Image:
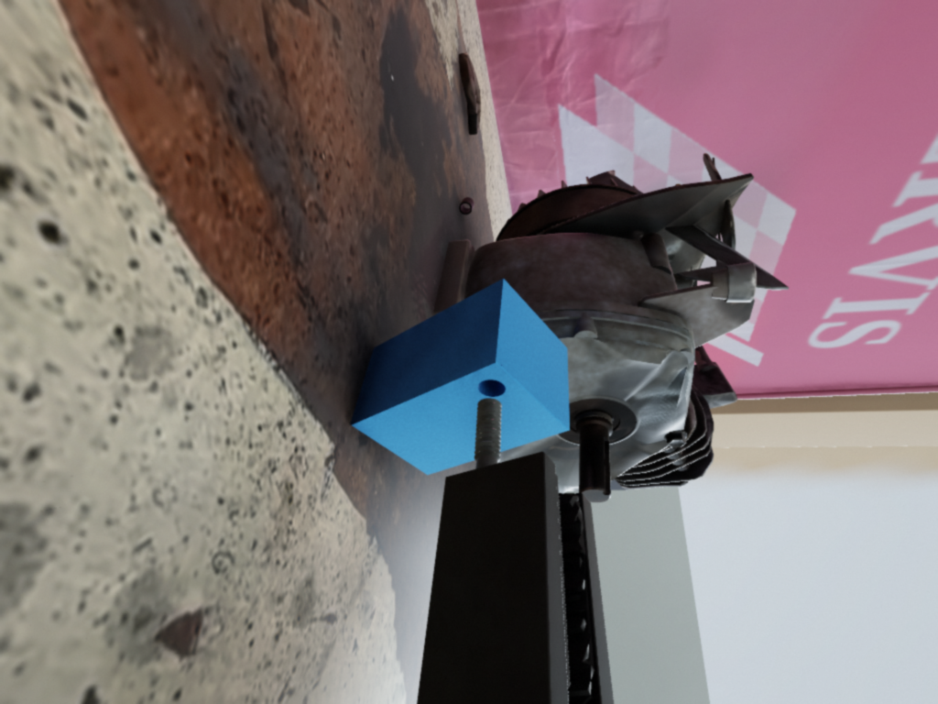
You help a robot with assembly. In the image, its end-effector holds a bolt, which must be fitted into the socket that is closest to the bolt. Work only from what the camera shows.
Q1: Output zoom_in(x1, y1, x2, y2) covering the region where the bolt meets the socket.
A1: zoom_in(400, 300, 580, 480)
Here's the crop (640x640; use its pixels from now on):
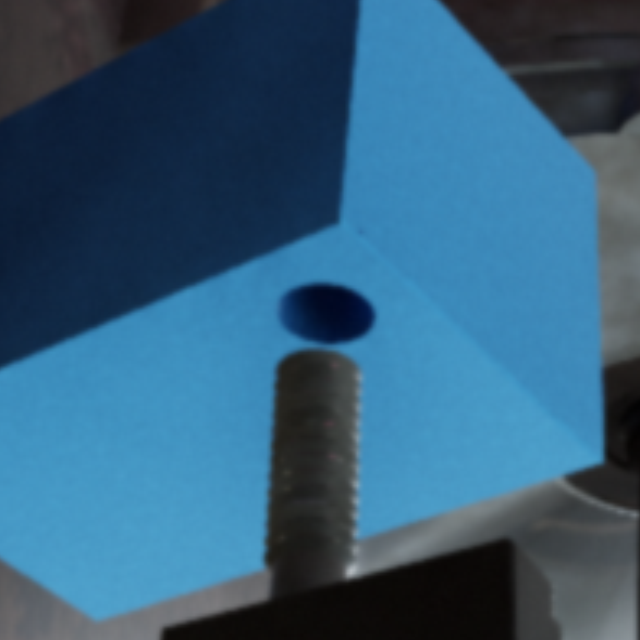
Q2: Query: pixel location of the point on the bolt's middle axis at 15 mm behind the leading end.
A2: (312, 517)
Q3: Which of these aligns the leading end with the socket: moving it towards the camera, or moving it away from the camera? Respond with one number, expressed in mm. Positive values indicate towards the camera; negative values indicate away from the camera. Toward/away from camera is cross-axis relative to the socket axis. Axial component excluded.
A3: -8.7
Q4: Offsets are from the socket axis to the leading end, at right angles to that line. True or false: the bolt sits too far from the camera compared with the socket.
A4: False
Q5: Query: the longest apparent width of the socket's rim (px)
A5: 99
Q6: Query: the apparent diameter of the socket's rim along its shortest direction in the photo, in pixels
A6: 60
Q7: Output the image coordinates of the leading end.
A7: (318, 374)
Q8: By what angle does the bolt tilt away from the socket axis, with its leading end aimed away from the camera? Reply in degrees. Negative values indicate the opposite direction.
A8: 0.9
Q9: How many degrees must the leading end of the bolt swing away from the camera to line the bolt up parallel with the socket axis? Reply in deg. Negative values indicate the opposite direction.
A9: -0.9
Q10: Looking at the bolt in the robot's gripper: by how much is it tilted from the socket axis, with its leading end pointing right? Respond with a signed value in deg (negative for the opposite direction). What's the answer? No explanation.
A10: -2.5
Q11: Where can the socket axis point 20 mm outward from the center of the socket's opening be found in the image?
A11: (308, 486)
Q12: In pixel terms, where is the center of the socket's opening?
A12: (325, 314)
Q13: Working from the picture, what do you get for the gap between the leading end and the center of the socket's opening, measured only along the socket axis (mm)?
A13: 13.6
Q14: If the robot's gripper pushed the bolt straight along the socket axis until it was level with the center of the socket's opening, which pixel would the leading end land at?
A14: (329, 258)
